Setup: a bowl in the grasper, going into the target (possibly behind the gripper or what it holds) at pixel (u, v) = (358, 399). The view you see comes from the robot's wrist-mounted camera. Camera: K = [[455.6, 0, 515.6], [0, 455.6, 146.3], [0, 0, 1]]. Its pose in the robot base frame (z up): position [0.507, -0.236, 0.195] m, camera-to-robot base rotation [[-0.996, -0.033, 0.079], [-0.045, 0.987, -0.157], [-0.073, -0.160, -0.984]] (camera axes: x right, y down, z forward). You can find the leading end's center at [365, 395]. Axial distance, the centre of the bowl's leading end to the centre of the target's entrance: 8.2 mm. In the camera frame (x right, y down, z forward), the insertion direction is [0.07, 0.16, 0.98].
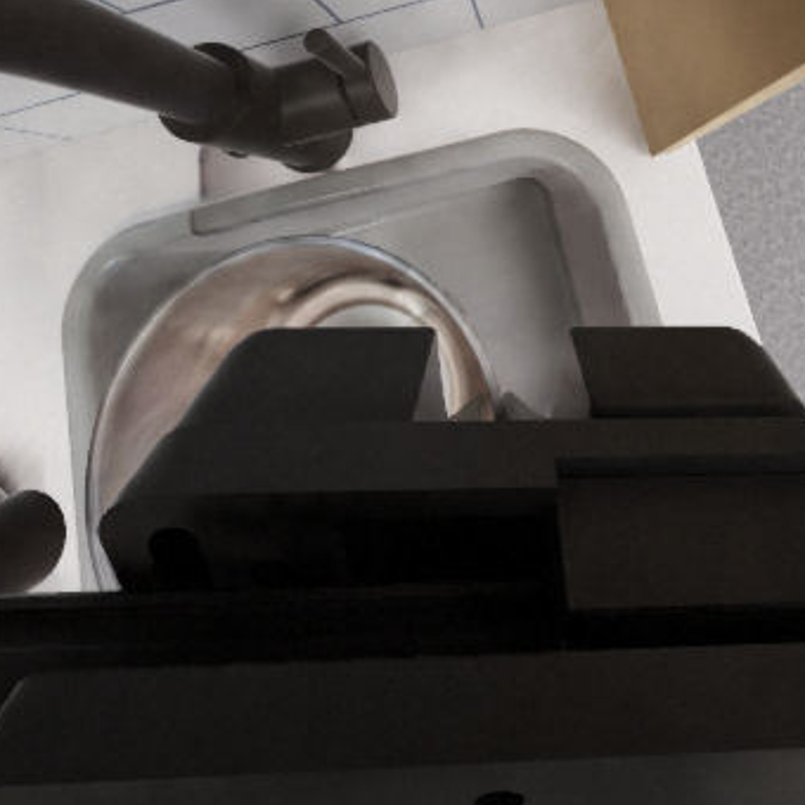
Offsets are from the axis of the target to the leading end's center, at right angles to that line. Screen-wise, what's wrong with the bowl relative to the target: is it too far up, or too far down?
It's too far up on the screen.
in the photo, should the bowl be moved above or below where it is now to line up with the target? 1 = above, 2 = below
2
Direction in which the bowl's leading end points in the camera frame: [0.09, 0.21, 0.97]
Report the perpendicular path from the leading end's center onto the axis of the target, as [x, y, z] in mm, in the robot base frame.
[5.7, 4.6, 0.0]
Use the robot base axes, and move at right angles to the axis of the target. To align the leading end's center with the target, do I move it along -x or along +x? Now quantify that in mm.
+x, 5.7 mm
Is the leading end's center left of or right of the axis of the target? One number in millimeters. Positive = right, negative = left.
5.9
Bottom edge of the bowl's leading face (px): [356, 521]
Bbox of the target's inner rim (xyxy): [74, 129, 703, 702]
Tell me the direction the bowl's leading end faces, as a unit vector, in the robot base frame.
[-0.02, 0.05, -1.00]
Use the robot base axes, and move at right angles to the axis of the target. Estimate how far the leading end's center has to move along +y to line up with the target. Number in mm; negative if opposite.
4.6
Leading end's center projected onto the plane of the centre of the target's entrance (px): [373, 387]
